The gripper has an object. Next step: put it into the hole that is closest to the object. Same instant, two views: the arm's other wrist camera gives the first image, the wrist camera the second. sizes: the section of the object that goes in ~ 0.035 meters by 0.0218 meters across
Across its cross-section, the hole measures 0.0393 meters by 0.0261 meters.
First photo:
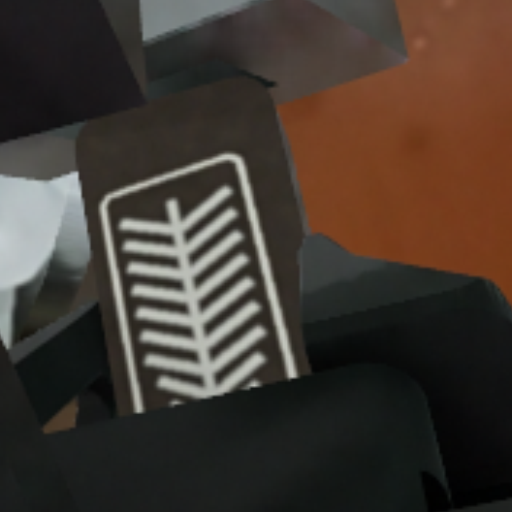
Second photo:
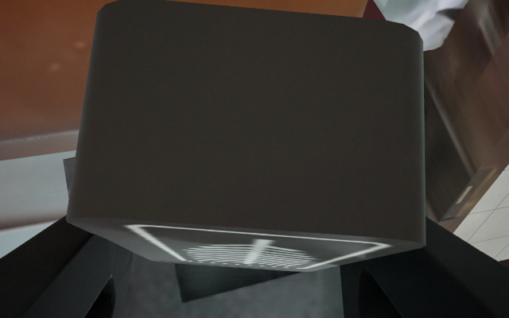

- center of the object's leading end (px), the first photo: (179, 116)
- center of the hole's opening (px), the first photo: (152, 106)
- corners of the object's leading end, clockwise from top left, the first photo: (80, 119), (252, 71), (270, 114), (114, 157)
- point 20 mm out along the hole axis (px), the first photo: (175, 214)
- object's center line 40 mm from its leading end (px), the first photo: (227, 333)
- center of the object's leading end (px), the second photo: (235, 219)
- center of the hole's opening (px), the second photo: (252, 226)
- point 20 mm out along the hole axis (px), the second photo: (260, 202)
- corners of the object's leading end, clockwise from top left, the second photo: (173, 168), (302, 178), (298, 271), (164, 262)
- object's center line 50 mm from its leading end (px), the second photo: (240, 171)
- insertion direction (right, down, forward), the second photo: [-0.08, 0.36, 0.93]
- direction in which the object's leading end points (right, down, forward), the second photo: [-0.05, 0.24, 0.97]
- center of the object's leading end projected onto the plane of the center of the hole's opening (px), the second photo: (234, 222)
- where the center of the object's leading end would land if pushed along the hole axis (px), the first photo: (176, 101)
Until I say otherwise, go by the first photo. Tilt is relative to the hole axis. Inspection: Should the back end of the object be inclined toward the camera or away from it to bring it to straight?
The back end should be inclined 7° away from the camera.
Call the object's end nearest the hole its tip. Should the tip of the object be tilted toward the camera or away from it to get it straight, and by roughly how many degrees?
Toward the camera, 7°
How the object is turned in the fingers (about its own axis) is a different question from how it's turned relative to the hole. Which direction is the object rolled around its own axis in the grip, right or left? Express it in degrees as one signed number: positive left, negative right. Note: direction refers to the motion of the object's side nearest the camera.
-1
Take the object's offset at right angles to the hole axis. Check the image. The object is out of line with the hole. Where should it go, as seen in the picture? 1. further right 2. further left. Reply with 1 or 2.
2
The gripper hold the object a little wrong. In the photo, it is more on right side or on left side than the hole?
Right side
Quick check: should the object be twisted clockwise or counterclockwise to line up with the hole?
counterclockwise
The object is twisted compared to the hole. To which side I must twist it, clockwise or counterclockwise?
Counterclockwise
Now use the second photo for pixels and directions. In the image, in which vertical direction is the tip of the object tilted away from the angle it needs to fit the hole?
Up
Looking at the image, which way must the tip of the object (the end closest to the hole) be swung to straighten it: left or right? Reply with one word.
left
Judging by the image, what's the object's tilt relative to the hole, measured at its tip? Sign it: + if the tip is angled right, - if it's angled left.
2°
